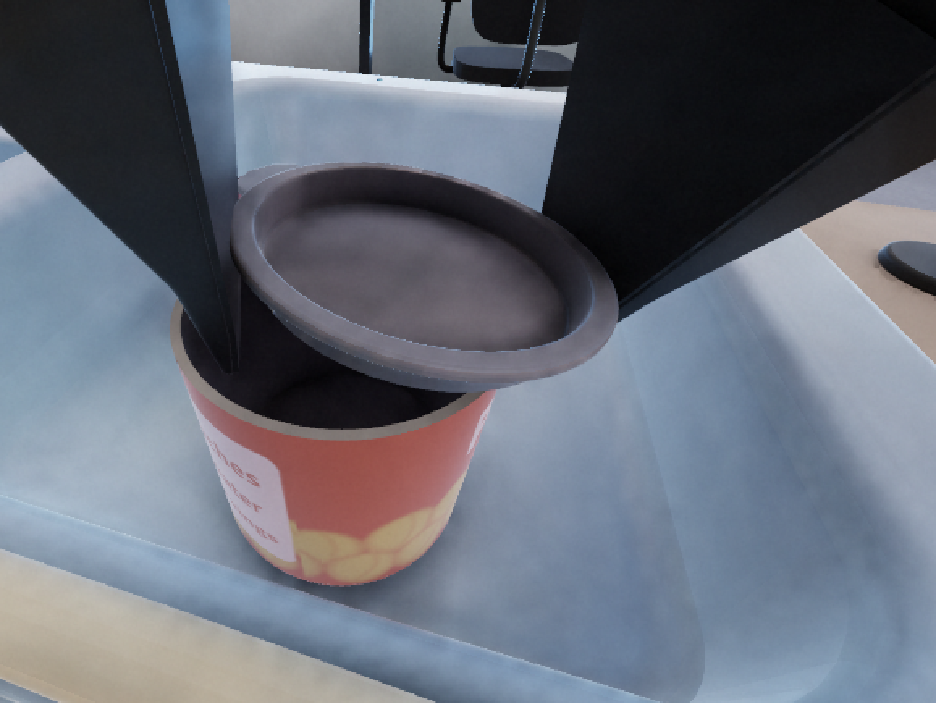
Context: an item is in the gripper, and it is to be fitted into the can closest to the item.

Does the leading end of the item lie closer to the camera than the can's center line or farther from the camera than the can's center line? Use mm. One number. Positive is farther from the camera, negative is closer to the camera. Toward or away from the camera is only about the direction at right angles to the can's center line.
3.5

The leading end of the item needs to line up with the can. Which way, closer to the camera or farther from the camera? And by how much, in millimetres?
3.5 mm closer

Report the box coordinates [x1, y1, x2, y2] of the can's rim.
[182, 223, 504, 433]

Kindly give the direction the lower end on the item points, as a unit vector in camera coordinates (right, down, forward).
[-0.17, 0.77, 0.61]

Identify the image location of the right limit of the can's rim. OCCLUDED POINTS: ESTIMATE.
(502, 310)

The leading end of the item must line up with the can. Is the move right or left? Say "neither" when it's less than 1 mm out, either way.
Left

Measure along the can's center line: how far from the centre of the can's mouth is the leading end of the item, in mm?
4.4 mm

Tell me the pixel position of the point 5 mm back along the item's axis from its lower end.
(420, 251)

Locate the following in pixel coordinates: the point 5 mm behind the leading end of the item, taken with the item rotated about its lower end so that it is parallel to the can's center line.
(416, 251)

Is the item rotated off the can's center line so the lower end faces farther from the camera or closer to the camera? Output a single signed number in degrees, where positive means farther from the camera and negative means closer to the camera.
-2

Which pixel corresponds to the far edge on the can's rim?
(356, 223)

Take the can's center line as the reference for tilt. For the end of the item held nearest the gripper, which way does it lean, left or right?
right

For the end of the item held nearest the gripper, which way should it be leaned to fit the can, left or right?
left

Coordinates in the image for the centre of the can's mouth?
(344, 300)

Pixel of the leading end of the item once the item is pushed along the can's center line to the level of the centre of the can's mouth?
(411, 293)
